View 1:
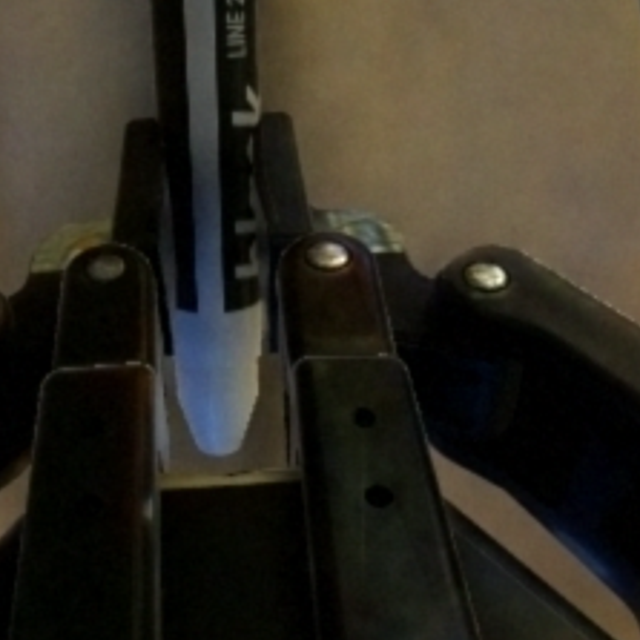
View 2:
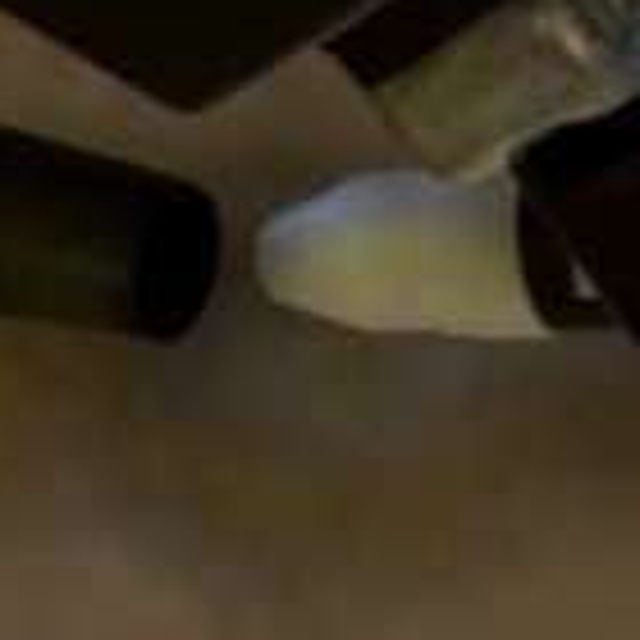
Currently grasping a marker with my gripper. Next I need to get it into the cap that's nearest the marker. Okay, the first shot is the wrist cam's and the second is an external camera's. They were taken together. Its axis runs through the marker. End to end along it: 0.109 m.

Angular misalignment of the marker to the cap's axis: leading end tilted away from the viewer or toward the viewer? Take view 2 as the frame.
Away
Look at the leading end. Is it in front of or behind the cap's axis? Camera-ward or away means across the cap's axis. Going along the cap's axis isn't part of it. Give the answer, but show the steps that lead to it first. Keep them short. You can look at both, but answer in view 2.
View 2: leading end at x=280, y=258, cap at x=177, y=264
View 1: leading end at x=219, y=443, cap at x=260, y=482
Let g be the gap along the axis, d the offset away from view 2's camera, and s the offset downward in view 2
s ≈ -2.6 mm
In view 2 it looks 9.3 mm out along the axis: 0.86 g + 0.5 d = 9.3
In view 1 it looks -7.4 mm across the axis (right is positive): -0.84 d + 0.54 s = -7.4
Solving: g = 6.7 mm, d = 7.1 mm
Answer: Behind
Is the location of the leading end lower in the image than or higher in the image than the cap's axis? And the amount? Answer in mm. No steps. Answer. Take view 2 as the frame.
Higher, 2.6 mm
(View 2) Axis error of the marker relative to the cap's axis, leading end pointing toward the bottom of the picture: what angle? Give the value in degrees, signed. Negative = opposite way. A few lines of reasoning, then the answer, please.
Leading end at x=280, y=258
20 mm back along its center line: x=469, y=245
If it were straight, that would be at x=476, y=296
The difference has a component of 48.4 px toward the top of the picture
At about 11.25 px/mm, that's 48.4 / 11.25 = 4.3 mm
Its tail end leans asin(4.3 / 20) = 12° that way, so its leading end points toward the bottom of the picture
Answer: 12
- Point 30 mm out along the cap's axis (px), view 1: x=257, y=316
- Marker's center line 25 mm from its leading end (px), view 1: x=214, y=315
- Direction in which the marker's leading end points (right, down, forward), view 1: [0.04, 0.97, 0.25]
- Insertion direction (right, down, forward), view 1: [0.02, 1.00, 0.00]
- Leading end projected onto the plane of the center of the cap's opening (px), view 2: x=220, y=246
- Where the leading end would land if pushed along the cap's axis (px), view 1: x=219, y=479
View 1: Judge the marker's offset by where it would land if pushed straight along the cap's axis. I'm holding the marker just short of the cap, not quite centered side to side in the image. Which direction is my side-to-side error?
Leftward.
